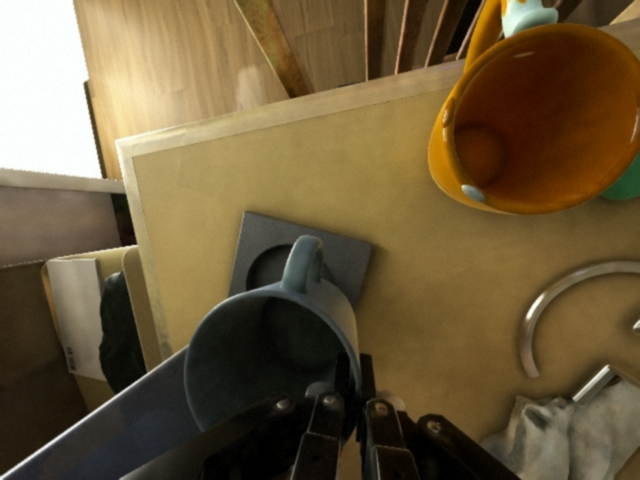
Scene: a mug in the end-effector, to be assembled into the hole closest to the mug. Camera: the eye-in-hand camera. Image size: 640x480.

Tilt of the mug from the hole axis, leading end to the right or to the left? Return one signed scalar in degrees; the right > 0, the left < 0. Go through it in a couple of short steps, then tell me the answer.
Leading end at [307, 323]
50 mm back along its center line: [290, 349]
If it were straight, that would be at [289, 358]
The difference has a component of 0.7 px to the right
At about 1.56 px/mm, that's 0.7 / 1.56 = 0.4 mm
Its back end leans asin(0.4 / 50) = 0° that way
Answer: 0
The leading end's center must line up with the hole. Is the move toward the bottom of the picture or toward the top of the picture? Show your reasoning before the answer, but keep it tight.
Leading end at [307, 323], hole at [289, 290]
Gap along the axis ≈ 26.1 mm
Pushed straight in, it lands at [313, 310]
Its miss has a component of 19.2 px toward the bottom of the picture
Scale that way ≈ 1.05 px/mm
Offset = 19.2 / 1.05 = 18.3 mm
Answer: Up
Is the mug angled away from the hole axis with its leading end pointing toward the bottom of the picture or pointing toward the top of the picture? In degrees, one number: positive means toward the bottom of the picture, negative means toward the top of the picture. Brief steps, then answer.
Leading end at [307, 323]
50 mm back along its center line: [290, 349]
If it were straight, that would be at [289, 358]
The difference has a component of 8.4 px toward the top of the picture
At about 1.51 px/mm, that's 8.4 / 1.51 = 5.6 mm
Its back end leans asin(5.6 / 50) = 6° that way, so its leading end points toward the bottom of the picture
Answer: +6
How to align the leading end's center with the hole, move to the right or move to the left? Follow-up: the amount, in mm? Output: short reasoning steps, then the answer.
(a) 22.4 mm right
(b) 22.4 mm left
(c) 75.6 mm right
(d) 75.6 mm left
Leading end at [307, 323], hole at [289, 290]
Gap along the axis ≈ 26.1 mm
Pushed straight in, it lands at [313, 310]
Its miss has a component of 24.0 px to the right
Scale that way ≈ 1.07 px/mm
Offset = 24.0 / 1.07 = 22.4 mm
Answer: b
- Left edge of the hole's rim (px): [245, 287]
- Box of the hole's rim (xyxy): [245, 244, 335, 333]
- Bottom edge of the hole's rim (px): [290, 334]
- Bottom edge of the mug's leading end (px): [306, 370]
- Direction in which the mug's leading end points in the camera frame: [0.16, -0.01, 0.99]
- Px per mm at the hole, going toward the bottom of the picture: 1.1
